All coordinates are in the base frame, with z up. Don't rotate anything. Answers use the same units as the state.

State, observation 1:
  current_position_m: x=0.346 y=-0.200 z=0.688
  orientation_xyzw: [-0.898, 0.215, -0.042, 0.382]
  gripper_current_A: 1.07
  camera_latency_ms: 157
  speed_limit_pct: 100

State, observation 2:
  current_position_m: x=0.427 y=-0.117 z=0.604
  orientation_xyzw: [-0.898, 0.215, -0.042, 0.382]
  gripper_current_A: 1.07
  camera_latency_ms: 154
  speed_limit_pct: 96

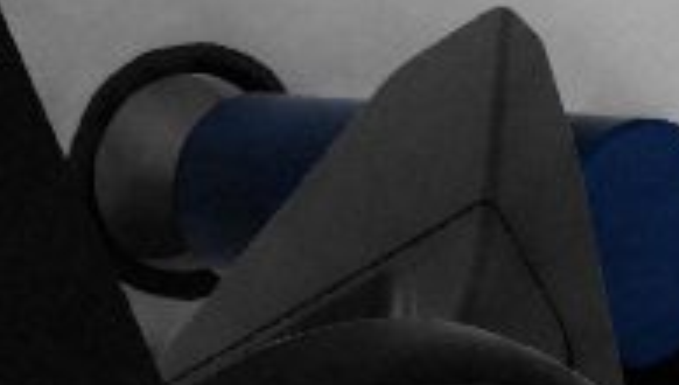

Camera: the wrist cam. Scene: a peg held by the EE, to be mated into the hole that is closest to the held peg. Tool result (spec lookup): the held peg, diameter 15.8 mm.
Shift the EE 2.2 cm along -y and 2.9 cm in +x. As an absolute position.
x=0.456 y=-0.139 z=0.604
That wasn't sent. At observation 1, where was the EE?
x=0.346 y=-0.200 z=0.688
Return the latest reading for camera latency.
154 ms
